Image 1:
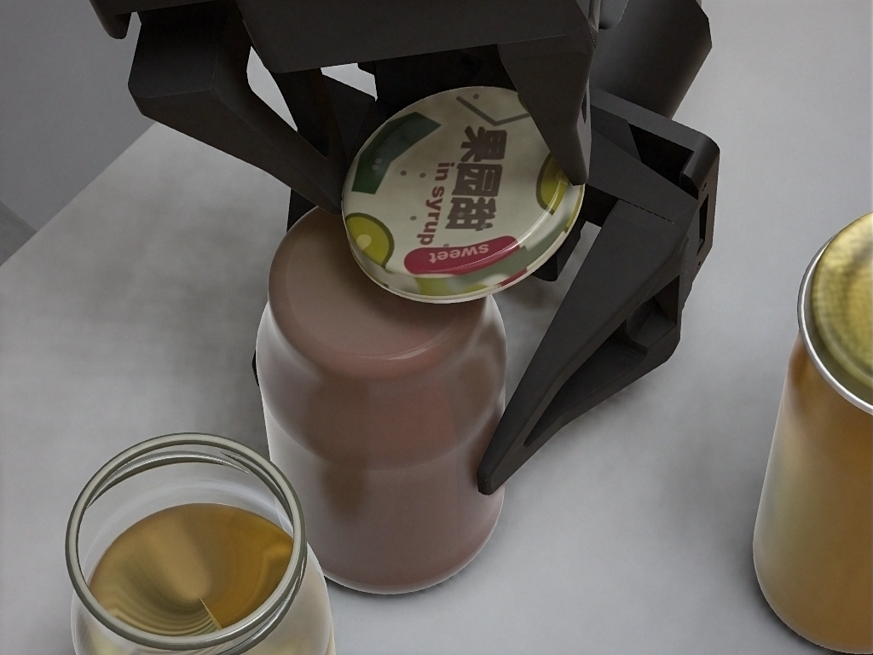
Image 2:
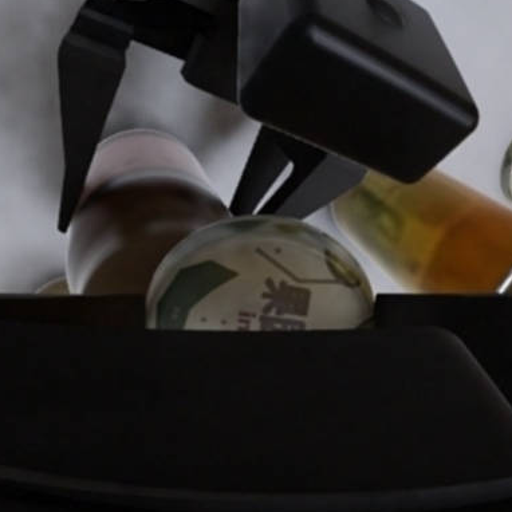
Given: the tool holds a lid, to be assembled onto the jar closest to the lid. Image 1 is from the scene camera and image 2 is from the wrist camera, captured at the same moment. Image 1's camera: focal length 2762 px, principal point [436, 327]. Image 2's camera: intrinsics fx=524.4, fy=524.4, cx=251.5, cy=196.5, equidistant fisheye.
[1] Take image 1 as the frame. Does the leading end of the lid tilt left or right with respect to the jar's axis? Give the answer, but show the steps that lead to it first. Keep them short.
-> Leading end at [465, 202]
10 mm back along its center line: [453, 177]
If it were straight, that would be at [465, 179]
The difference has a component of 11.8 px left
At about 4.28 px/mm, that's 11.8 / 4.28 = 2.8 mm
Its back end leans asin(2.8 / 10) = 16° that way, so its leading end points right
Answer: right
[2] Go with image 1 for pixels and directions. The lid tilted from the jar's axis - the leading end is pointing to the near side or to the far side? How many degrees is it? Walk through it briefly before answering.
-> Leading end at [465, 202]
10 mm back along its center line: [453, 177]
If it were straight, that would be at [465, 179]
The difference has a component of 3.4 px to the far side
At about 3.58 px/mm, that's 3.4 / 3.58 = 0.9 mm
Its back end leans asin(0.9 / 10) = 5° that way, so its leading end points to the near side
Answer: near side, 5 degrees
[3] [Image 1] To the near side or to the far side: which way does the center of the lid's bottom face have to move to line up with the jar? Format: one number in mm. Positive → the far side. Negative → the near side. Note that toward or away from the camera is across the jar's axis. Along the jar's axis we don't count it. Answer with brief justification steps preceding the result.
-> Image 1: leading end at [465, 202], jar at [377, 274]
Image 2: leading end at [260, 321], jar at [171, 325]
Let g be the gap along the axis, d the offset away from image 1's camera, and s the offset to the right in image 1
s ≈ 21.6 mm
In image 1 it looks 15.9 mm out along the axis: 0.52 g + 0.85 d - 0.03 s = 15.9
In image 2 it looks 4.9 mm out along the axis: 0.57 g - 0.82 d + 0.04 s = 4.9
Solving: g = 18.7 mm, d = 8.1 mm
Answer: -8.1
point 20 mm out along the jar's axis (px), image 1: [374, 230]
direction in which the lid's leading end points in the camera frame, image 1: [0.29, 0.56, 0.78]
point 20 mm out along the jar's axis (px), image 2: [182, 368]
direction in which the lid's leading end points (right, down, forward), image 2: [0.01, -0.29, 0.96]
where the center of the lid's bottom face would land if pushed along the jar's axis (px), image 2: [241, 286]
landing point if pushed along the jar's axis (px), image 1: [465, 243]
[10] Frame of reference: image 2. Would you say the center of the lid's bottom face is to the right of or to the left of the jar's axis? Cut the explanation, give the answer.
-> right
